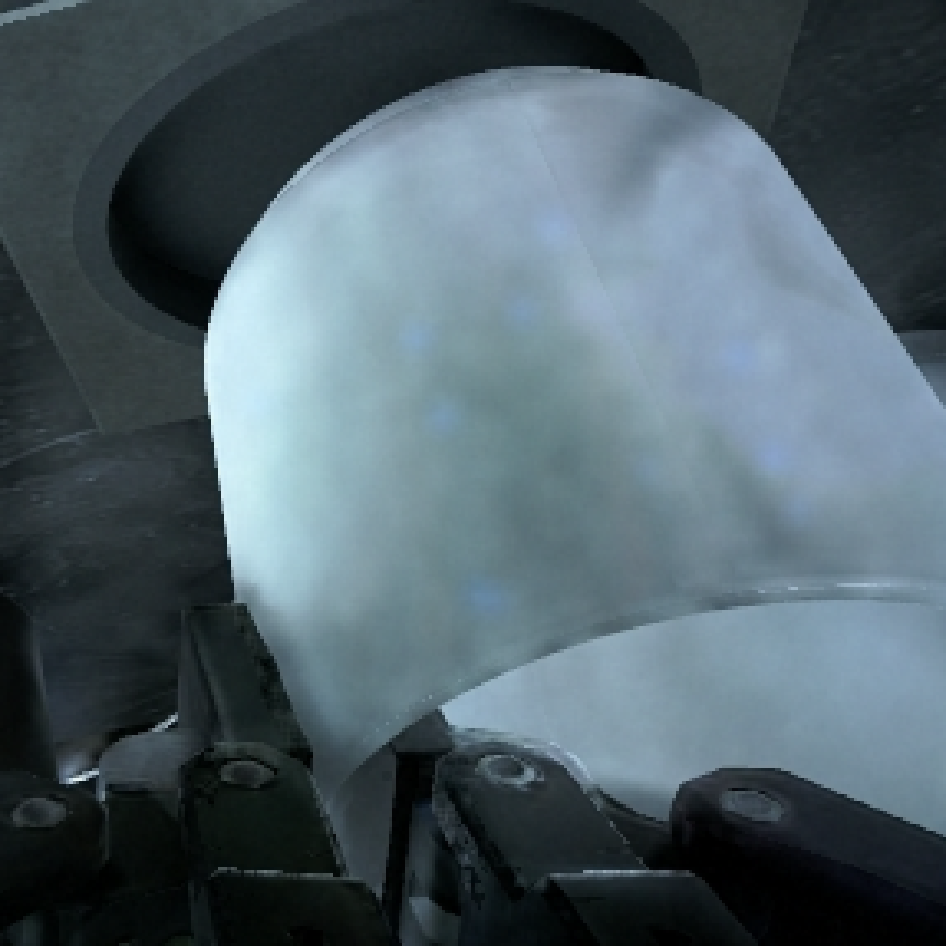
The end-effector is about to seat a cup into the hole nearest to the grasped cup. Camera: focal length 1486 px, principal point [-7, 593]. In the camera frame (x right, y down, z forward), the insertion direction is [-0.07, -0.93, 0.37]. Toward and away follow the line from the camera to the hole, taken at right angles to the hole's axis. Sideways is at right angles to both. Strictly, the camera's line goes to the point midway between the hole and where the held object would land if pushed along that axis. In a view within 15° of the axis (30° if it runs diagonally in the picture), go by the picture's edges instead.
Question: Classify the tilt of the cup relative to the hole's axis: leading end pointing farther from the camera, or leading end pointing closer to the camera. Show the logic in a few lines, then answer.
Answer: If it were straight, the cup would be seen about 60° from end-on
It's seen about 41° from end-on
Its back end leans 60 - 41 = 19° closer to the camera, so its leading end points farther from the camera
=> Farther
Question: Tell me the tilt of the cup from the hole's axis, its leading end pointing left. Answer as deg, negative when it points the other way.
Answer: 4
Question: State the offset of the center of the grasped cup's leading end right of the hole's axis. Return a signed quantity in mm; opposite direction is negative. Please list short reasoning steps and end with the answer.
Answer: Leading end at [474, 283], hole at [374, 199]
Gap along the axis ≈ 16.0 mm
Pushed straight in, it lands at [452, 187]
Its miss has a component of 79.1 px right
Scale that way ≈ 7.41 px/mm
Offset = 79.1 / 7.41 = 10.7 mm
=> 10.7
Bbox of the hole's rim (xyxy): [106, 1, 661, 341]
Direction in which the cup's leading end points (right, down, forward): [-0.01, -0.76, 0.66]
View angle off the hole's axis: 56 degrees
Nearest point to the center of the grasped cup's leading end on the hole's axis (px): [393, 294]
